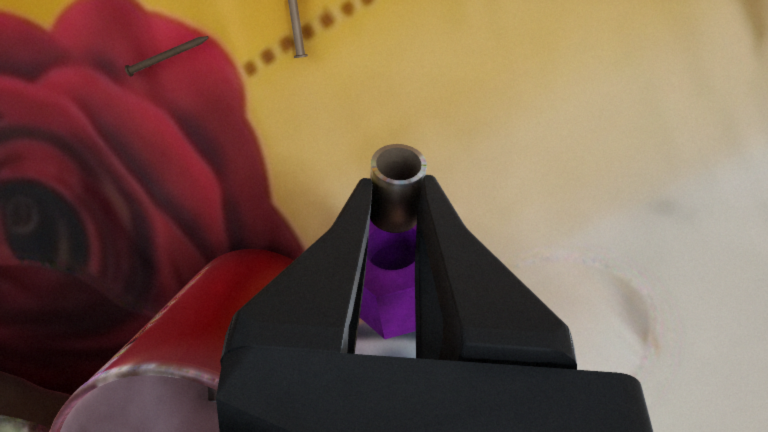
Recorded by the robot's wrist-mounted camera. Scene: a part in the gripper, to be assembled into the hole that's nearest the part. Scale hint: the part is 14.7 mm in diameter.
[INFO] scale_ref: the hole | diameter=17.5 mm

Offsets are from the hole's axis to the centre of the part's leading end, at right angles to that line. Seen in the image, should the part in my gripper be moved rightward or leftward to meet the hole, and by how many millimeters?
Leftward, 2 mm

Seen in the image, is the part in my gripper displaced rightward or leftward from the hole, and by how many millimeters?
Rightward, 2 mm

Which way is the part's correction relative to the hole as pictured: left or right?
Left

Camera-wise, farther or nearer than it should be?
Nearer

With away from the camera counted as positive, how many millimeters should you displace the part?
1 mm

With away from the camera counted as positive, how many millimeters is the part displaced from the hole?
-1 mm

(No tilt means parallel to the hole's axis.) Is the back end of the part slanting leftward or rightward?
It slants rightward.
